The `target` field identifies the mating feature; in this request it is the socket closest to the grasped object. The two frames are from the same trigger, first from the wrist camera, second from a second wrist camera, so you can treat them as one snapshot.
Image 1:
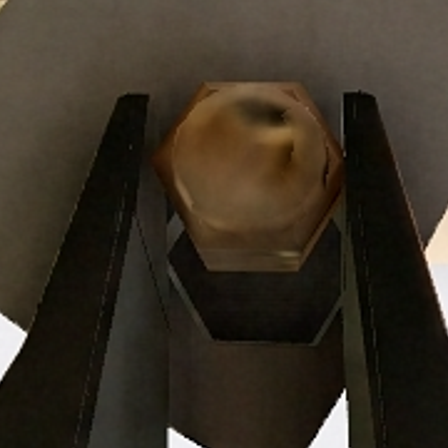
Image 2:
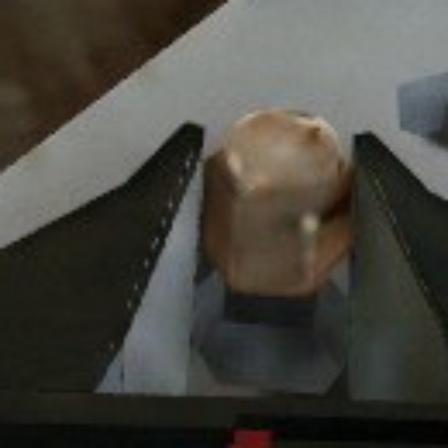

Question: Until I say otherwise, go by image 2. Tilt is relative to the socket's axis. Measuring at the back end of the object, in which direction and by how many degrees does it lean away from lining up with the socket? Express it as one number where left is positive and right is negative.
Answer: +1.5°
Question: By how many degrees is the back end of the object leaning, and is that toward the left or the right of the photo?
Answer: 1.5°, toward the left.
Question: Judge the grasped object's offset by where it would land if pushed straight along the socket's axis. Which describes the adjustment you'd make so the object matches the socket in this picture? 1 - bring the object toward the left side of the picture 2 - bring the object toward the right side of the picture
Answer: 2
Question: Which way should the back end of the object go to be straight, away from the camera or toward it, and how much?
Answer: Toward the camera, 4.1 degrees.
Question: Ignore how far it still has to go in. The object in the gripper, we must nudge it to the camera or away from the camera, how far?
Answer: To the camera, 5 mm.
